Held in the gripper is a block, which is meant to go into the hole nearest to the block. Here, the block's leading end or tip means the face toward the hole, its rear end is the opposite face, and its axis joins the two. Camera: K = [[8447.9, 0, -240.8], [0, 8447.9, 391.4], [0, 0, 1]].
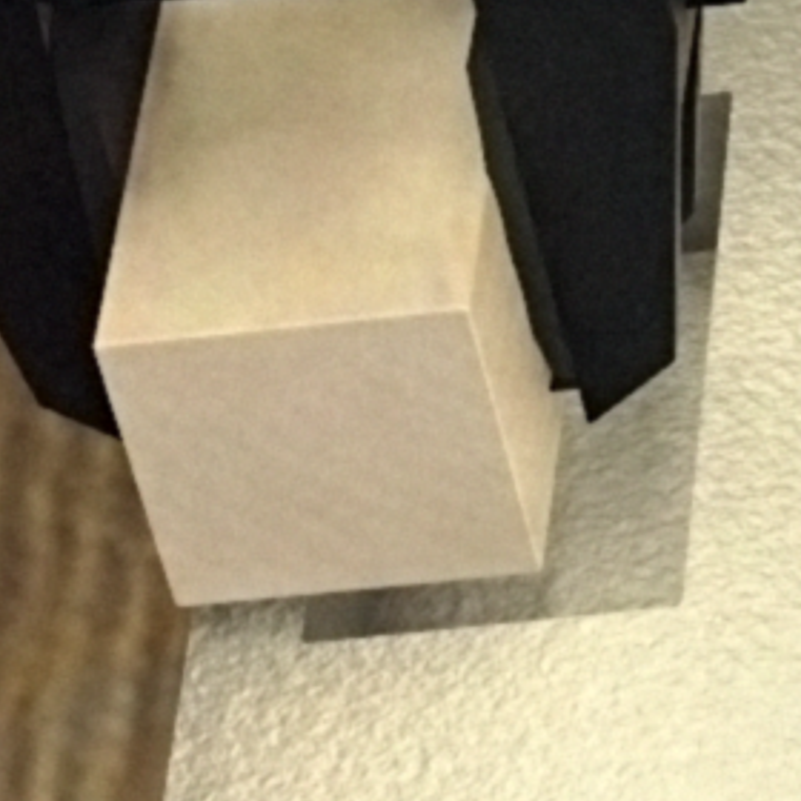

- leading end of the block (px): (398,335)
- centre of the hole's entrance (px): (522,360)
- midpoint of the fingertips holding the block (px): (386,329)
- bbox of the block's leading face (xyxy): [175, 75, 610, 608]
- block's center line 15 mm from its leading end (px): (360,197)
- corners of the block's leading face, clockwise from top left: (266,108), (610,75), (542,581), (175,608)
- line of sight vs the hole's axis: 49°
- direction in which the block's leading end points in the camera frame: [0.25, 0.74, 0.63]
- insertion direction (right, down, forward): [0.25, 0.73, 0.63]
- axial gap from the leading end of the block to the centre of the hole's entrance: 6 mm
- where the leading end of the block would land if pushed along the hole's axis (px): (413,387)
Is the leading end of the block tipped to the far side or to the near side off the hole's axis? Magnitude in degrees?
0°
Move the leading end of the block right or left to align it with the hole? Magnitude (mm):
9 mm right
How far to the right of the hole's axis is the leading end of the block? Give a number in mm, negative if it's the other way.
-9
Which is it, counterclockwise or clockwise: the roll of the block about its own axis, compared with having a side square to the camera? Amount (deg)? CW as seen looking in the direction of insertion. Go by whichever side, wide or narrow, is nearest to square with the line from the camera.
16° clockwise
